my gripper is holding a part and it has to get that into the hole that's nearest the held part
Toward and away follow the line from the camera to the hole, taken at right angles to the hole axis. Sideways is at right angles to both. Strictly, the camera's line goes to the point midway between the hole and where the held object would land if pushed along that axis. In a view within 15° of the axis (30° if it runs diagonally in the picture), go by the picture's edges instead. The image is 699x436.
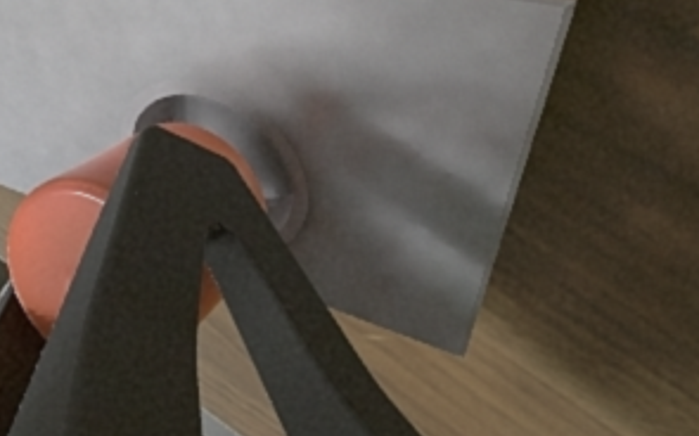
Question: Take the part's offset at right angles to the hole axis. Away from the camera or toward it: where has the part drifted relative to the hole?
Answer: Toward it

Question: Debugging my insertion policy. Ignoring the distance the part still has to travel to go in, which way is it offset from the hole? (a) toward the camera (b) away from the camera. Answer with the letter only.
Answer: a

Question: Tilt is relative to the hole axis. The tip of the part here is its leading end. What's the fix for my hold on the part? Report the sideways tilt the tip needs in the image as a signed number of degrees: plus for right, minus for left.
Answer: -8°

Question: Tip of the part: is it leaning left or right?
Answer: Right.

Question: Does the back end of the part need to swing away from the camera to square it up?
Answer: Yes
